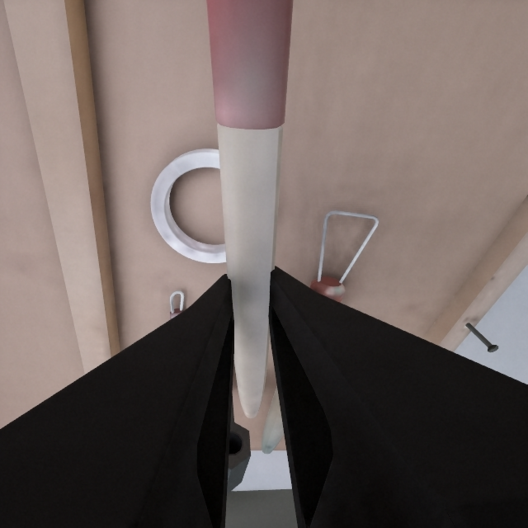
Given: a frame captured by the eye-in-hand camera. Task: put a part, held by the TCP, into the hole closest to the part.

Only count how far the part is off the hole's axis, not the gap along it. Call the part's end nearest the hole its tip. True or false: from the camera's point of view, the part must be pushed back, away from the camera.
False
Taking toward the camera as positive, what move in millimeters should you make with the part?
2 mm
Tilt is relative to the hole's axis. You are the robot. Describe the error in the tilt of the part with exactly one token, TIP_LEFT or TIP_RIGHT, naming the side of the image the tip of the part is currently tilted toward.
TIP_RIGHT
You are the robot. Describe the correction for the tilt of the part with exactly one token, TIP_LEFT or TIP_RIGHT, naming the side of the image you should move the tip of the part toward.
TIP_LEFT
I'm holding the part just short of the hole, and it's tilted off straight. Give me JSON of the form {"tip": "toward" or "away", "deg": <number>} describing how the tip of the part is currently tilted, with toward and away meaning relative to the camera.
{"tip": "away", "deg": 10}
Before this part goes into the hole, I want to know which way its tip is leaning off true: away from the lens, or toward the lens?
Away from the lens
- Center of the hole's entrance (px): (230, 443)
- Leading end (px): (251, 413)
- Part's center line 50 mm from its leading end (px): (250, 368)
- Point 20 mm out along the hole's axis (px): (235, 426)
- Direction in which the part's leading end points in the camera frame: [-0.03, 0.78, 0.63]
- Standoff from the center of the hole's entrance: 35 mm
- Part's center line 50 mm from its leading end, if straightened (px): (268, 355)
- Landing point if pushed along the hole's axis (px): (241, 443)
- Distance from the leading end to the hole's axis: 7 mm
